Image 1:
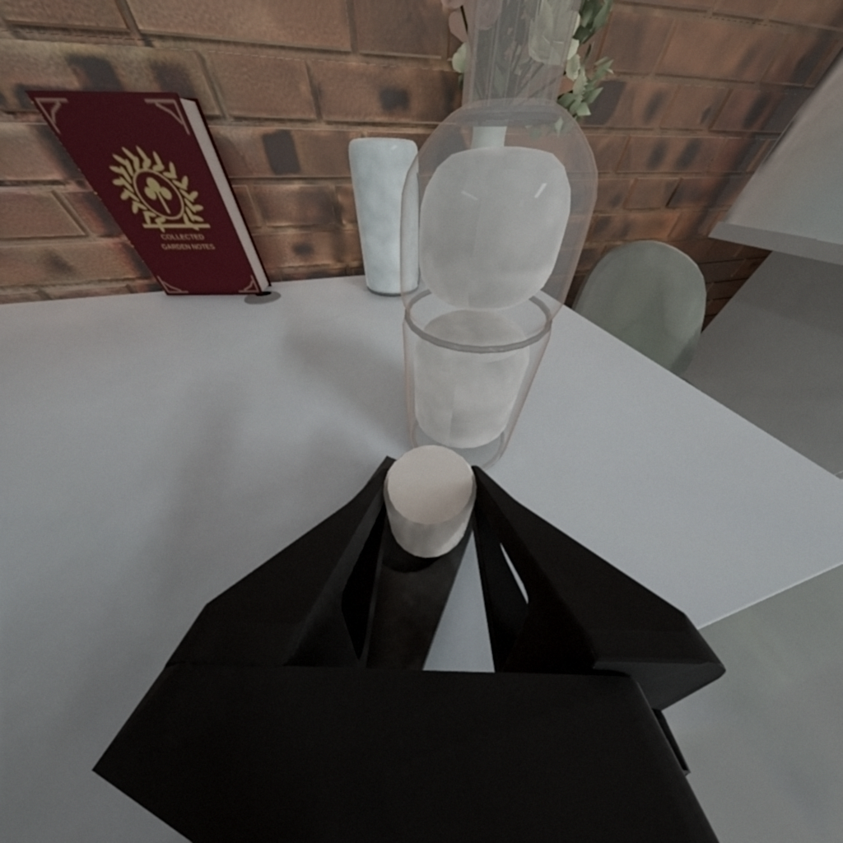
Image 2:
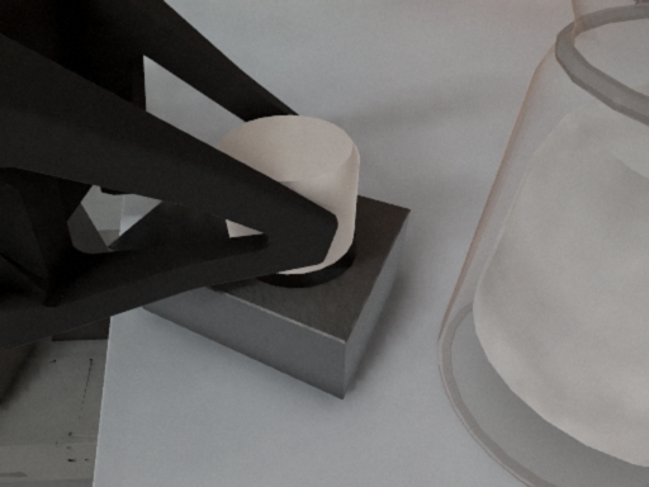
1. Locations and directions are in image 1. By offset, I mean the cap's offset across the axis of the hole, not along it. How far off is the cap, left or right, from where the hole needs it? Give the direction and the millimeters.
9.1 mm right
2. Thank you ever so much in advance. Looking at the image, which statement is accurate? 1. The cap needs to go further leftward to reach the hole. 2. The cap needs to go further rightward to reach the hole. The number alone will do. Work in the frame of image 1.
1
